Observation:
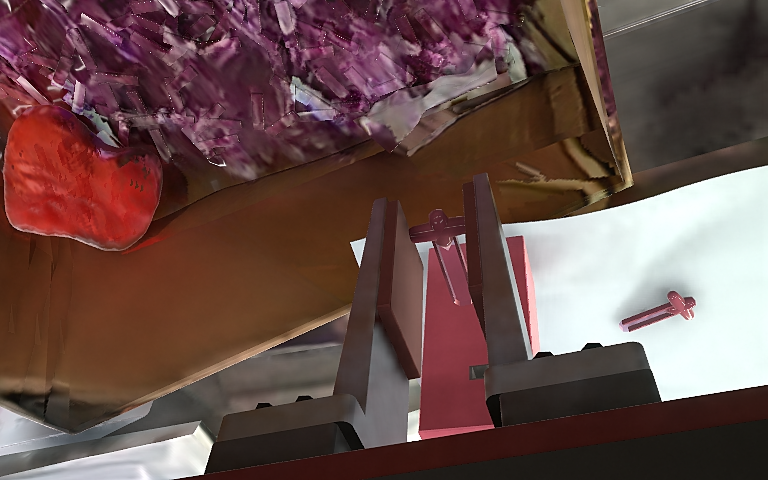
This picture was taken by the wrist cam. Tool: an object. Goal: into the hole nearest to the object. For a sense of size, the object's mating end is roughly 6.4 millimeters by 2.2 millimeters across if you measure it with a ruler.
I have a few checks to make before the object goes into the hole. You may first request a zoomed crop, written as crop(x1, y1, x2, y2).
crop(370, 190, 600, 420)
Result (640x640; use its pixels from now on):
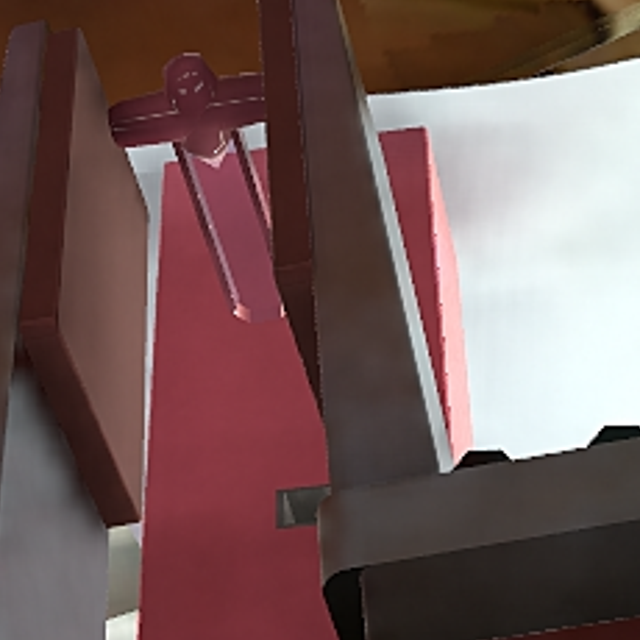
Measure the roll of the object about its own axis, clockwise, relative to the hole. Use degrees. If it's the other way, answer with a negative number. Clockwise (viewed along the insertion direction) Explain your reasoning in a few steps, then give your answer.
Across its leading end, its midline runs from x=239, y=319 to x=293, y=309
Matched to the hole, that would run from x=239, y=318 to x=293, y=310
So it's rolled about 1° counterclockwise
=> -1
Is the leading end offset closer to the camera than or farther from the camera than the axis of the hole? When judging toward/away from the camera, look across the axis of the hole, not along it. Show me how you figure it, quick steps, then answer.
Leading end at x=266, y=314, hole at x=322, y=504
Gap along the axis ≈ 34.6 mm
Pushed straight in, it lands at x=332, y=515
Its miss has a component of 13.4 px closer to the camera
Scale that way ≈ 7.33 px/mm
Offset = 13.4 / 7.33 = 1.8 mm
=> Closer
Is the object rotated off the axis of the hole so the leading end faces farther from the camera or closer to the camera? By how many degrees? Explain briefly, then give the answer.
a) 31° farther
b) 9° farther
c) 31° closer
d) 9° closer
Leading end at x=266, y=314
30 mm back along its center line: x=185, y=70
If it were straight, that would be at x=195, y=99
The difference has a component of 34.4 px farther from the camera
At about 7.1 px/mm, that's 34.4 / 7.1 = 4.8 mm
Its back end leans asin(4.8 / 30) = 9° that way, so its leading end points closer to the camera
=> d
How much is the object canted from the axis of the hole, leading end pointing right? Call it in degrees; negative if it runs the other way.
0
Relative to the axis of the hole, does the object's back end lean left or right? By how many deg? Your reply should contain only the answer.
0°
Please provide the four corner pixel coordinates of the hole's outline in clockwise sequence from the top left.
x=284, y=492, x=359, y=484, x=361, y=516, x=284, y=524
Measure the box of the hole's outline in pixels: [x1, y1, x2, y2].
[284, 484, 361, 524]
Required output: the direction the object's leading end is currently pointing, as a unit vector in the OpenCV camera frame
[0.31, 0.80, 0.52]
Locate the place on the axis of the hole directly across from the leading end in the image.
x=255, y=303
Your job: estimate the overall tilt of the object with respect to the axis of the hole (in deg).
9°
